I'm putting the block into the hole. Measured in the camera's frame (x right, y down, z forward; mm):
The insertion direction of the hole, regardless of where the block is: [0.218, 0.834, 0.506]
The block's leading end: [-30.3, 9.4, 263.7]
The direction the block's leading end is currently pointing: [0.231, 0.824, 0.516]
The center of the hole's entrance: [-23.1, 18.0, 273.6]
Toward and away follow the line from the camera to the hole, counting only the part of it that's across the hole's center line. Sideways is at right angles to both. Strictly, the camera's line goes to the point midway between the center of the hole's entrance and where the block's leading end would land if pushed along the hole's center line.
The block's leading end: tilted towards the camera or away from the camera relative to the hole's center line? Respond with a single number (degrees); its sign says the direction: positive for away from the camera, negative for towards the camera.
1

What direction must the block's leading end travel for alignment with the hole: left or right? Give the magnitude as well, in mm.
Right, 5.1 mm

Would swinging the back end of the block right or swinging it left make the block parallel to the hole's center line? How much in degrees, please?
Right, 1 deg

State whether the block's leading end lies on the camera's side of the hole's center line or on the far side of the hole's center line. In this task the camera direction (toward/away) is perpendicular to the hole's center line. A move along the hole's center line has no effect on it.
Camera's side
